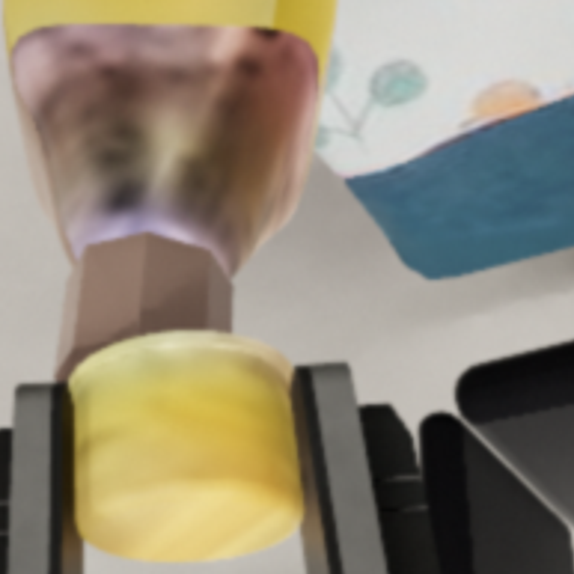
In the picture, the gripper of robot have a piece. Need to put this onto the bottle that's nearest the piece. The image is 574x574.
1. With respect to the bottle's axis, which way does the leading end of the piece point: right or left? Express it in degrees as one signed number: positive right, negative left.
-7

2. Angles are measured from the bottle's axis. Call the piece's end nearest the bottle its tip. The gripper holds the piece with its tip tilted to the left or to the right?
The tip is tilted to the left.

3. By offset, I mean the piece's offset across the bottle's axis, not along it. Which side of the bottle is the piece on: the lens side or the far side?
the lens side

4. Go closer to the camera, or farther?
Farther.

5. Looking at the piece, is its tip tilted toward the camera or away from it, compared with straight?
toward

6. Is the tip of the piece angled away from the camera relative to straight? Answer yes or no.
no

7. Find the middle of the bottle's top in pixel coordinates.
(140, 382)

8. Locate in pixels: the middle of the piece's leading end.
(180, 385)

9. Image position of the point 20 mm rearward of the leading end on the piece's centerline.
(189, 517)

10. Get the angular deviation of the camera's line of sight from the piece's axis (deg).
64°

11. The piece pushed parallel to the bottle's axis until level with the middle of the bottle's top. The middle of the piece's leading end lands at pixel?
(181, 364)

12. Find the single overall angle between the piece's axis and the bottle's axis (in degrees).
7°
